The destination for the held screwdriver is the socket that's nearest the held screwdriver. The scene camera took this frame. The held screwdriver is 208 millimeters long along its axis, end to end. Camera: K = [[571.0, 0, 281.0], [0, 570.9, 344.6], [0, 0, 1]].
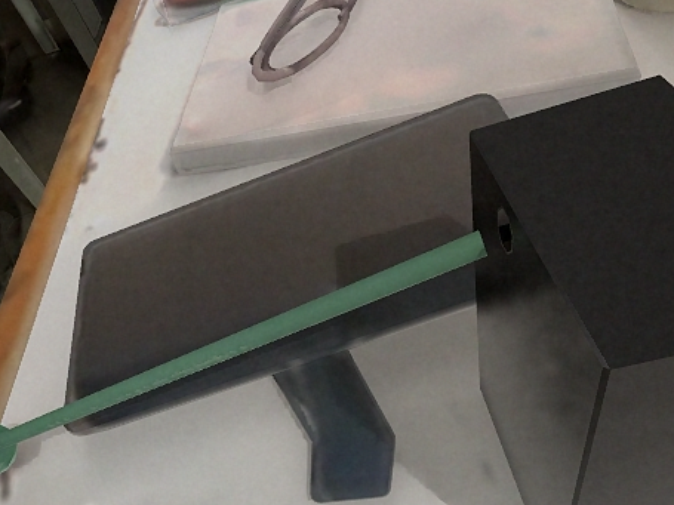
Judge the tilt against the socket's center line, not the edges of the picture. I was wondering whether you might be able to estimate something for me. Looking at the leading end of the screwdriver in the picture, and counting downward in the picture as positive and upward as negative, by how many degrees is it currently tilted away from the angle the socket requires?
-7.9°
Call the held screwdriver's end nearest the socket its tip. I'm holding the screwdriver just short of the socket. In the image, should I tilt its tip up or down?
Down
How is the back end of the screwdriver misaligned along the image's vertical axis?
Tilted down
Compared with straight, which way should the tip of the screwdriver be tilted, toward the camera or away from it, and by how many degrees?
Away from the camera, 9.1°
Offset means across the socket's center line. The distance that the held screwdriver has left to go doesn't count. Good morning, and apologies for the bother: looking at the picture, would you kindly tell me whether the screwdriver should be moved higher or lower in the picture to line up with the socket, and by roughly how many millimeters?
Higher, by 1 mm
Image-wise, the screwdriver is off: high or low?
Low
